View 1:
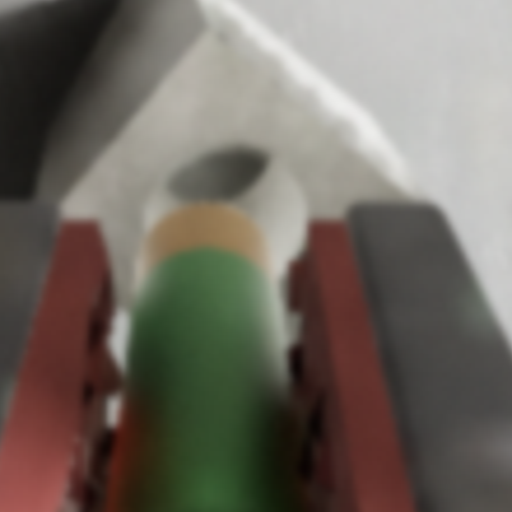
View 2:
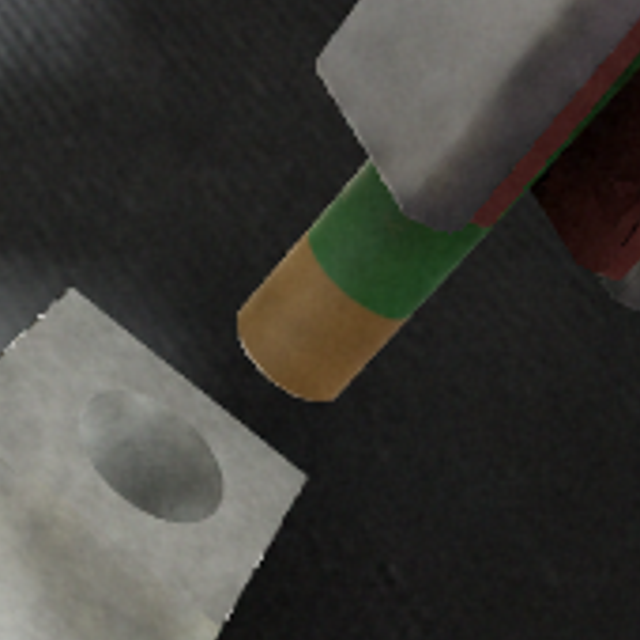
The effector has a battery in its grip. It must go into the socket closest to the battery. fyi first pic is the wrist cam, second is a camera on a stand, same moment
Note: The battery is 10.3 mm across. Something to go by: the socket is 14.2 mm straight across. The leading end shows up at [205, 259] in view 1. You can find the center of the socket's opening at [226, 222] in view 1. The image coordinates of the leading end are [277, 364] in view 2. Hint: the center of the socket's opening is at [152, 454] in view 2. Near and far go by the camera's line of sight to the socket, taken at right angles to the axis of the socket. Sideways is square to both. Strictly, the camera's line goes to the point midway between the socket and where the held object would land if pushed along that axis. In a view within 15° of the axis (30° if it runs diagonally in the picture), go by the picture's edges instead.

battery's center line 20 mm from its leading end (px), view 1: [206, 375]
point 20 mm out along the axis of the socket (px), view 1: [246, 311]
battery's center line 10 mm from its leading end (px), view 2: [352, 280]
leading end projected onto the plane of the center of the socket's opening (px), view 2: [184, 479]
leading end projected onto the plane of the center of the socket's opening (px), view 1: [195, 200]
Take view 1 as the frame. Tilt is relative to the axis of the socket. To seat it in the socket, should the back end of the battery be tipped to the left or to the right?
right
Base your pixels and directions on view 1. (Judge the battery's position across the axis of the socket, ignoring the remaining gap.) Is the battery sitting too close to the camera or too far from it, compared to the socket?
Too close
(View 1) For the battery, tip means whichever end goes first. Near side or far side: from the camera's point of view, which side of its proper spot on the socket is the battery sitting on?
Near side
